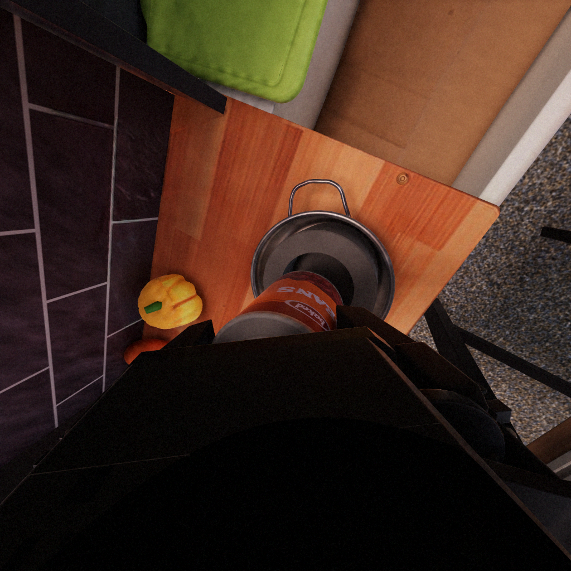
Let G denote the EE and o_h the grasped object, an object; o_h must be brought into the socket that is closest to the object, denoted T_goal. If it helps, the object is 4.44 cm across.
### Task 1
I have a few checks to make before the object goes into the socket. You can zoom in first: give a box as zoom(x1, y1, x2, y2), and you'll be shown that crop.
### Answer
zoom(240, 210, 400, 370)
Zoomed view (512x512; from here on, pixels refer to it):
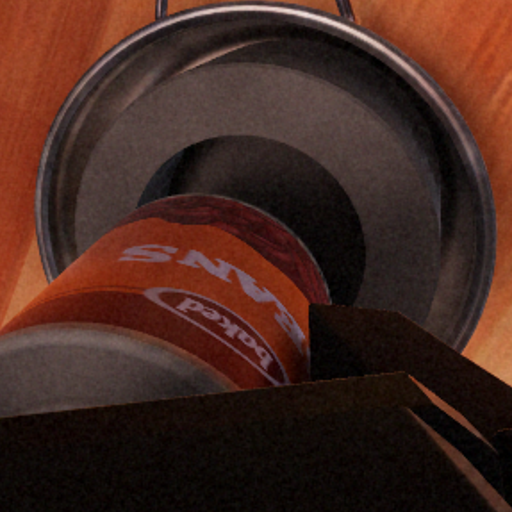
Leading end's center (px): (203, 315)
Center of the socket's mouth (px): (242, 251)
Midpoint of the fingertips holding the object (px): (123, 452)
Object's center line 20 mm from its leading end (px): (179, 363)
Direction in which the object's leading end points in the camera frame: [0.25, -0.27, 0.93]
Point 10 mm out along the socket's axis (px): (230, 270)
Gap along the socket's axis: 0.0172 m
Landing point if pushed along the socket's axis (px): (227, 279)
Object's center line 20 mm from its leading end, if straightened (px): (168, 369)
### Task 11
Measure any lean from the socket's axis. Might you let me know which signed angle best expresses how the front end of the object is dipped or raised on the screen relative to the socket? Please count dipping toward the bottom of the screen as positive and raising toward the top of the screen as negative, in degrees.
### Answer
+4°
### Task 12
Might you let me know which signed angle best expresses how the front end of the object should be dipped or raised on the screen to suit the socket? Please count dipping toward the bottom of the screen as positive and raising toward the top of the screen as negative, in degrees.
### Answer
-4°
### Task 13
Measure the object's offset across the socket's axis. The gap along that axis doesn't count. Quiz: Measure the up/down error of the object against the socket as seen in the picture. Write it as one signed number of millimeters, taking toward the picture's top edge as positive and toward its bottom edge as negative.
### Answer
-6.2 mm
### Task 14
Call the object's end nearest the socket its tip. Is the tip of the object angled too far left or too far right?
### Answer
Too far left
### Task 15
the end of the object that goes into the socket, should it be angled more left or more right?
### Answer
right
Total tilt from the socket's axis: 6 degrees
